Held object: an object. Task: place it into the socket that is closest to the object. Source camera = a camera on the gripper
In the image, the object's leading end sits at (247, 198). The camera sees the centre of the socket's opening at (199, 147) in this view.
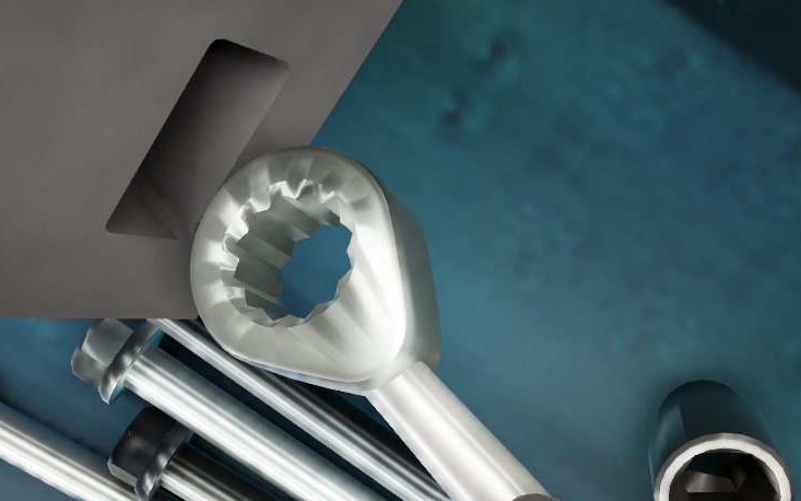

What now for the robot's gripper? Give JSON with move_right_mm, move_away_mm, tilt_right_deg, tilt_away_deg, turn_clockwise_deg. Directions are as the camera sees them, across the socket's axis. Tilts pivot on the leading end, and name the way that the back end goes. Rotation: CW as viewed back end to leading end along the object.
{"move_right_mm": -0.1, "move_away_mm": -0.1, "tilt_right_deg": 0, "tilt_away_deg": 0, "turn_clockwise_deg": -16}
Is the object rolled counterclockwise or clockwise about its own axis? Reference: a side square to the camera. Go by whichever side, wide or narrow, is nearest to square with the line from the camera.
Counterclockwise
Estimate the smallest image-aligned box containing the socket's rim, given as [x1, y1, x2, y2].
[101, 35, 296, 240]
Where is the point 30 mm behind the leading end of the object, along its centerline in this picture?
(498, 470)
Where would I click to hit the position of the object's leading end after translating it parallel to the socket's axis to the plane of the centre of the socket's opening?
(200, 147)
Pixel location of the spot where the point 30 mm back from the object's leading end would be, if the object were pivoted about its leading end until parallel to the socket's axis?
(499, 469)
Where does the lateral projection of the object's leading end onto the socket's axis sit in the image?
(246, 198)
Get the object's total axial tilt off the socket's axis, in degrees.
0 degrees
